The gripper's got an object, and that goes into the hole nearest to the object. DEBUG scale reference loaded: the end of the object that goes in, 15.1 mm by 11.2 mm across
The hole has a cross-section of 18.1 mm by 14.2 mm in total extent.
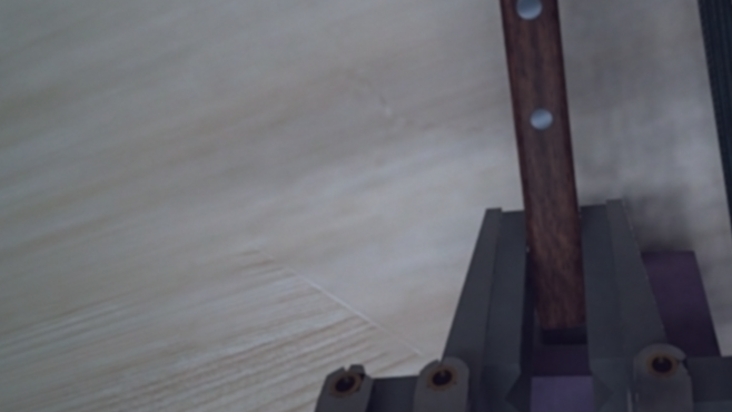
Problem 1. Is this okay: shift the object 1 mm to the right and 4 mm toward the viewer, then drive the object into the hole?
No. That move goes the wrong way. Roll the object 7° clockwise, as seen from its back end. Move the object 1 mm to the right and 4 mm away from the viewer. Then push it straight in.

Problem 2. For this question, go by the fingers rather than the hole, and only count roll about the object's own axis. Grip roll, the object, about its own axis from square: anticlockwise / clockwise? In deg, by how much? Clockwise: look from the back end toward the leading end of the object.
3° anticlockwise

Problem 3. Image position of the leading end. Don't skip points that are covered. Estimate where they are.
(563, 321)

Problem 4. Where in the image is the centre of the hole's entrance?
(568, 329)

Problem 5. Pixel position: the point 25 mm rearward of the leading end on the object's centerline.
(555, 243)

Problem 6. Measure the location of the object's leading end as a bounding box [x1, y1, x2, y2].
[539, 310, 587, 332]

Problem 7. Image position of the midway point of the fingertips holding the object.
(557, 241)

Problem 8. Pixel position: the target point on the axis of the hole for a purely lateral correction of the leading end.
(567, 312)

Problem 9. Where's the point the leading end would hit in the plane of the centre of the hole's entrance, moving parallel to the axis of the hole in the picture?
(565, 339)
